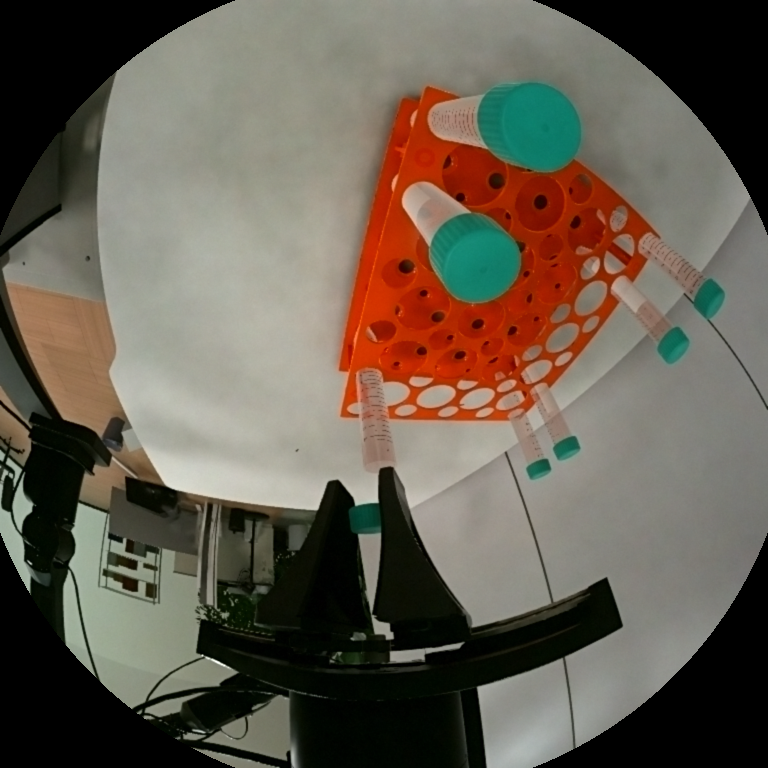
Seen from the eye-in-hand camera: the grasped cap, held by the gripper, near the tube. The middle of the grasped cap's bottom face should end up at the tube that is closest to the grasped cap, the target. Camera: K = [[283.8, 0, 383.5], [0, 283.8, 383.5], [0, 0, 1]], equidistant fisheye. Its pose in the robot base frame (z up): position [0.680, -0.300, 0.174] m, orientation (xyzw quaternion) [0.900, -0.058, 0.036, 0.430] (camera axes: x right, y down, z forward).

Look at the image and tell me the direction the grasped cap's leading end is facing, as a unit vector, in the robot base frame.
[0.00, -0.02, -1.00]
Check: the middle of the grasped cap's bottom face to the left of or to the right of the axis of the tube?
Left
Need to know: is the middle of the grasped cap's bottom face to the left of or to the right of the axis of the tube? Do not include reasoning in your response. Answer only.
Left
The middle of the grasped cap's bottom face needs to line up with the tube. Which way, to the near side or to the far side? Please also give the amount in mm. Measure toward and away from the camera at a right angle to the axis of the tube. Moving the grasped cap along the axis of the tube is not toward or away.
Far side, 0.7 mm
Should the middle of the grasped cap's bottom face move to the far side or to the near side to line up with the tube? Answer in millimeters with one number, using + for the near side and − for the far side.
-0.7
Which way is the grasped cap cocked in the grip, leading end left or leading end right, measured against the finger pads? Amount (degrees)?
Right, 1°
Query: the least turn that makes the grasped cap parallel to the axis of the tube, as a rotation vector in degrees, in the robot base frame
[1, 0, 0]
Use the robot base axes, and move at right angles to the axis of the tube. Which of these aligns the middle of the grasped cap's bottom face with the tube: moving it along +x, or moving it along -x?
+x
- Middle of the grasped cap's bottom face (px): [370, 509]
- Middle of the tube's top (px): [380, 467]
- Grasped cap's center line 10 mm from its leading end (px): [373, 529]
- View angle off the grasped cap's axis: 75°
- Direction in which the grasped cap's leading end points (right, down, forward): [-0.12, -0.76, 0.64]
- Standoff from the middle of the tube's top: 21.4 mm
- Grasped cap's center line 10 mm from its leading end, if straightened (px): [373, 529]
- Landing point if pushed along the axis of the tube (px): [366, 468]
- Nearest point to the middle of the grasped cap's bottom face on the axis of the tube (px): [385, 508]
